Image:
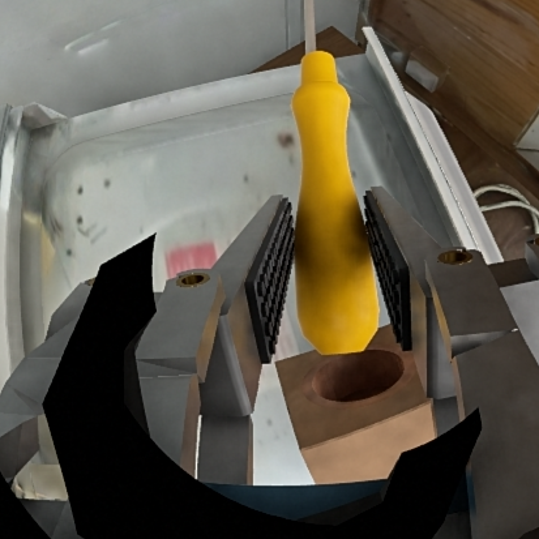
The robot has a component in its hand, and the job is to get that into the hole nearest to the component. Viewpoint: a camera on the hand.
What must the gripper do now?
Tilt the component's tail end 9 deg left and 27 deg to the near side, pivoting on its leading end. Shift the component 3.1 mm right and 1.8 mm to the far side. Then push it straight in.
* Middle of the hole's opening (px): (358, 373)
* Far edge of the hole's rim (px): (351, 352)
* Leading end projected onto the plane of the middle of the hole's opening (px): (350, 378)
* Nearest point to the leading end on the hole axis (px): (350, 348)
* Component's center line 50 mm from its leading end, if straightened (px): (304, 213)
